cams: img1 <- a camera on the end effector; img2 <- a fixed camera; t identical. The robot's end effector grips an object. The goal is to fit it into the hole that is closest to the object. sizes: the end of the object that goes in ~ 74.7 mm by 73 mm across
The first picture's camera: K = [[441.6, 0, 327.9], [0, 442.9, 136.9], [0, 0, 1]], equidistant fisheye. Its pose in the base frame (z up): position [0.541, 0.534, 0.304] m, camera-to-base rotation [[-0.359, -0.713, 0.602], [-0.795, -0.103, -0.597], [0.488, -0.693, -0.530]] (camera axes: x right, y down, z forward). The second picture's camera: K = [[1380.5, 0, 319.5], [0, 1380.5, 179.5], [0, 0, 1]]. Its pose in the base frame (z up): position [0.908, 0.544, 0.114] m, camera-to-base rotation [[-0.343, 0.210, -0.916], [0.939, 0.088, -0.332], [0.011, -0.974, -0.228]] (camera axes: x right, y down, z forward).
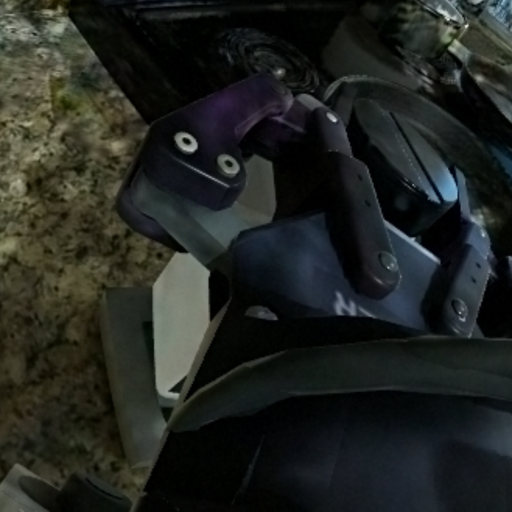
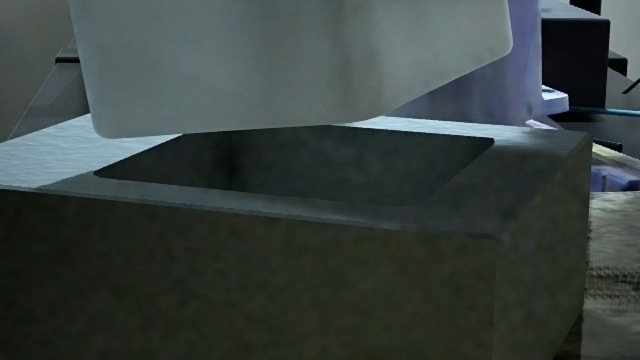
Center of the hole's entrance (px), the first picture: (207, 358)
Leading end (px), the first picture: (209, 346)
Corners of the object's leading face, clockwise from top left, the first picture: (151, 282), (252, 304), (271, 406), (155, 397)
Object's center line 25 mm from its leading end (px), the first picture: (229, 328)
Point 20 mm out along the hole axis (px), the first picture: (217, 348)
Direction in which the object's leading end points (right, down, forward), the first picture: [-0.61, 0.70, 0.39]
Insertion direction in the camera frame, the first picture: [-0.49, 0.69, 0.53]
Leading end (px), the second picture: (312, 95)
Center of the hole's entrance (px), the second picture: (306, 155)
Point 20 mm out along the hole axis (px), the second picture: (307, 70)
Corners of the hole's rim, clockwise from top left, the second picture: (81, 176), (225, 116), (501, 138), (415, 209)
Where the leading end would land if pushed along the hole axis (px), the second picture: (311, 159)
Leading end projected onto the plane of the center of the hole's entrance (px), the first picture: (202, 354)
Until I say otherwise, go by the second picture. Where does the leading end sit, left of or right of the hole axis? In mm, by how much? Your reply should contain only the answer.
1 mm right
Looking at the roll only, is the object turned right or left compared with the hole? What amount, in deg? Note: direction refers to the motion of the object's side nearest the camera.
11.2 degrees left
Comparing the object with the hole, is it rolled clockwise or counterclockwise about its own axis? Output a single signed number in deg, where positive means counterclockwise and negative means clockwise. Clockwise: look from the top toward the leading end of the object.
-11.2
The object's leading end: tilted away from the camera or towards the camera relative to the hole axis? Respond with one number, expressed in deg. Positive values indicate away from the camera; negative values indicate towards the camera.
-1.1
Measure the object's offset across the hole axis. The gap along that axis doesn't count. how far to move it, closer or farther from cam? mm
farther, 4 mm
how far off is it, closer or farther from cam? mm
closer, 4 mm
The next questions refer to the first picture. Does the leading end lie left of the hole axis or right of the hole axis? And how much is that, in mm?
4 mm left
